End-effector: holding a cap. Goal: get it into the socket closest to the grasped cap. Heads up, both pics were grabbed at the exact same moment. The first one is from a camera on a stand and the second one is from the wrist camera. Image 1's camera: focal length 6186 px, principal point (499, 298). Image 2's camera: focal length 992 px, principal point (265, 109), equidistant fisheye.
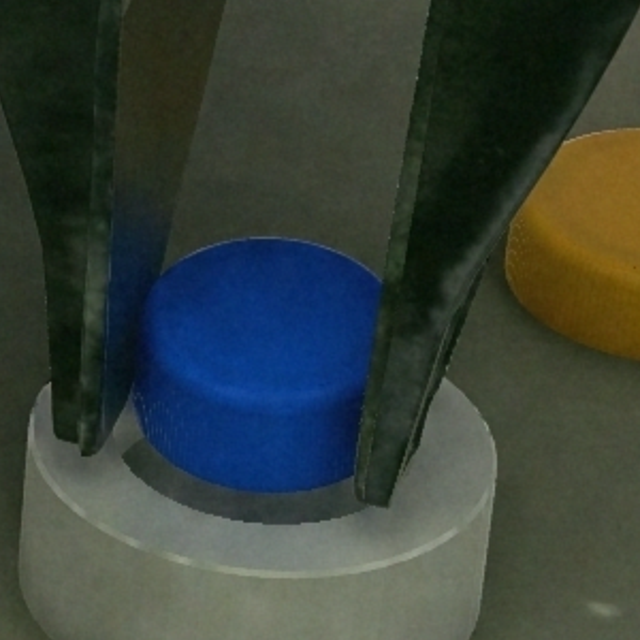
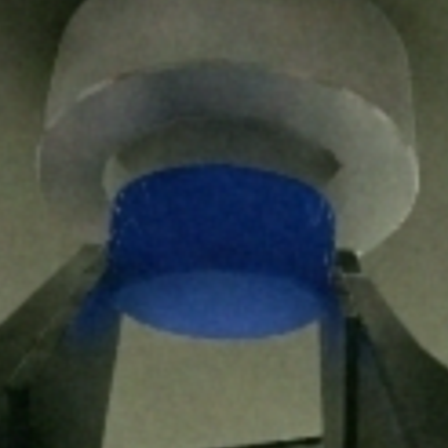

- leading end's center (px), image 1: (267, 403)
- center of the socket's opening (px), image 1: (264, 439)
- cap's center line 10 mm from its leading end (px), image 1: (271, 337)
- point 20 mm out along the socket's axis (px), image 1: (278, 293)
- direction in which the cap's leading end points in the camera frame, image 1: [-0.07, 0.77, 0.64]
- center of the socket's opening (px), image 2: (225, 191)
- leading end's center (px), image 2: (223, 217)
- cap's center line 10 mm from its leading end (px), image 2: (219, 284)
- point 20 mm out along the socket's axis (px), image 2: (218, 317)
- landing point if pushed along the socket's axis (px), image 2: (224, 189)
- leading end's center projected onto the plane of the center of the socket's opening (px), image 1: (264, 436)

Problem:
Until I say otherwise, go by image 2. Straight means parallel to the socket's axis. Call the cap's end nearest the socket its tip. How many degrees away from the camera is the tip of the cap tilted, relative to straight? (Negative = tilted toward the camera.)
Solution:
-8°

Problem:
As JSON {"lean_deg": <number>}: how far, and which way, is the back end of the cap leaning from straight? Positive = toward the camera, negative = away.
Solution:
{"lean_deg": -8}

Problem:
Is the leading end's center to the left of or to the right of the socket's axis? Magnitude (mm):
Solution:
0.2 mm left

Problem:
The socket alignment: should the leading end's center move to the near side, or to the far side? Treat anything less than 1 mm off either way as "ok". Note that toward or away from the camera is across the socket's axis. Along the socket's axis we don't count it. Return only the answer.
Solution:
ok
